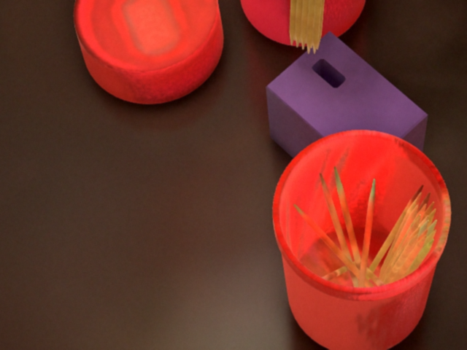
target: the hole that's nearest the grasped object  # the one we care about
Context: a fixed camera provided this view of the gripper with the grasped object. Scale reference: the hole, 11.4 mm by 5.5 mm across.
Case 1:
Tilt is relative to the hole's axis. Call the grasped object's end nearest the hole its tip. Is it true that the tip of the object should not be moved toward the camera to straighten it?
Yes
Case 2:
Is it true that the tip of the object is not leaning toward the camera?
No
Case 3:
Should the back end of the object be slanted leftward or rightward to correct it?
It should be slanted leftward.
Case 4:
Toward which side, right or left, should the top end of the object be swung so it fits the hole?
left
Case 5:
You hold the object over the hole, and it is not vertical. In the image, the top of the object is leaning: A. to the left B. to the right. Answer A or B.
B
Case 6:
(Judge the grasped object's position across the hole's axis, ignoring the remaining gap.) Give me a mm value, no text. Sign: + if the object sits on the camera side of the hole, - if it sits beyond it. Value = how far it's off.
-4
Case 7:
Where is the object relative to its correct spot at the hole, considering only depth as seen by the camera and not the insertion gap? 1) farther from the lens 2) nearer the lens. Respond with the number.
1
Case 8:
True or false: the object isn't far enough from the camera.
False
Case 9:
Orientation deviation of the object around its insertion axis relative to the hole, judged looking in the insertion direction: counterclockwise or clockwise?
counterclockwise
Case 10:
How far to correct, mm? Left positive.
-8 mm
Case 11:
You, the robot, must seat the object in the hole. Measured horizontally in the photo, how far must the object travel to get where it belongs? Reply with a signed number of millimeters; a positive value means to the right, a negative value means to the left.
+8 mm
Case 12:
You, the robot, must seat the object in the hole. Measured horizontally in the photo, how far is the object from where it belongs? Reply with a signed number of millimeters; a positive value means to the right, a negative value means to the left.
-8 mm
